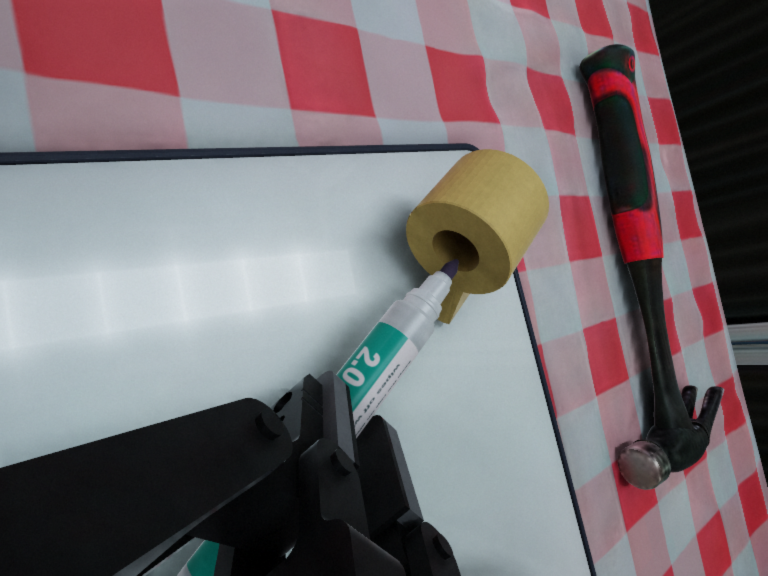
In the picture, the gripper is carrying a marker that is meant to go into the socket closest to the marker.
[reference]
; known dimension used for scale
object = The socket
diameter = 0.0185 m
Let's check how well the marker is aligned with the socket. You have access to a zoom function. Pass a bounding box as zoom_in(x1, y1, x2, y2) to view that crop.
zoom_in(330, 190, 550, 410)
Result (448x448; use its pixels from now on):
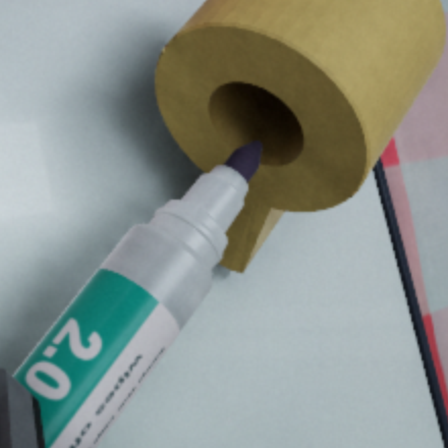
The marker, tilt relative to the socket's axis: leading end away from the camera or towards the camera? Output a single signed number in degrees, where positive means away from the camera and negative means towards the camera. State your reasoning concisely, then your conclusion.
Leading end at [259, 142]
50 mm back along its center line: [83, 373]
If it were straight, that would be at [95, 362]
The difference has a component of 20.3 px away from the camera
At about 2.5 px/mm, that's 20.3 / 2.5 = 8.1 mm
Its back end leans asin(8.1 / 50) = 9° that way, so its leading end points towards the camera
=> -9
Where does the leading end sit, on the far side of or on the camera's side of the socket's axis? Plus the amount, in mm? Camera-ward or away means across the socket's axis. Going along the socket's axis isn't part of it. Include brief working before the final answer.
Leading end at [259, 142], socket at [254, 125]
Gap along the axis ≈ 2.4 mm
Pushed straight in, it lands at [265, 134]
Its miss has a component of 0.8 px away from the camera
Scale that way ≈ 3.73 px/mm
Offset = 0.8 / 3.73 = 0.2 mm
=> 0.2 mm to the far side
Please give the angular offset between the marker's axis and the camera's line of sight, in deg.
60
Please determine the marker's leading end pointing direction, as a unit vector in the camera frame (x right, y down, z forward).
[0.59, -0.72, 0.36]
